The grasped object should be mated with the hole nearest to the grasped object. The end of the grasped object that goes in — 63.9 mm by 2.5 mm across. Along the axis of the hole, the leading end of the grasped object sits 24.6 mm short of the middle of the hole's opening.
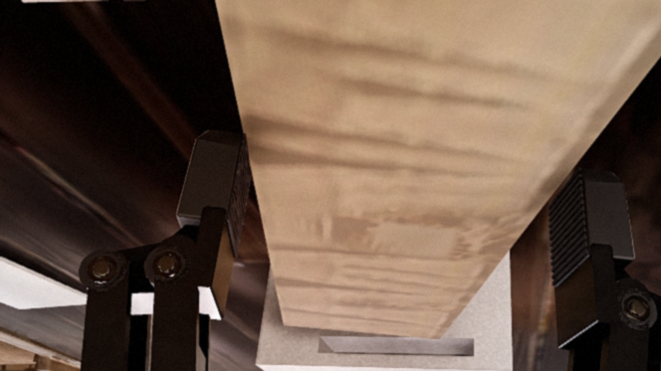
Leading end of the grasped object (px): (362, 329)
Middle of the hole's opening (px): (394, 345)
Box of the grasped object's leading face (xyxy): [283, 319, 439, 339]
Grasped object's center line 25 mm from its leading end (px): (366, 314)
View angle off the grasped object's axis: 13.7°
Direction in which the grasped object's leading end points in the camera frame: [-0.09, 0.39, 0.91]
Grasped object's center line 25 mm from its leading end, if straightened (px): (349, 310)
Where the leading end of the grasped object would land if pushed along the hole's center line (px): (373, 345)
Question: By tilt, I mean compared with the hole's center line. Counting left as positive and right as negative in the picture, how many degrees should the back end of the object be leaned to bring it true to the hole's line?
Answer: 14.8°
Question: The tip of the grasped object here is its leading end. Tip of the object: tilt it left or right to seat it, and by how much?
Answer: Right by 14.8°
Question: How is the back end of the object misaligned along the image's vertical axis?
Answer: Tilted down
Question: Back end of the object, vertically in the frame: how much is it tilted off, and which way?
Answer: 3.3°, down
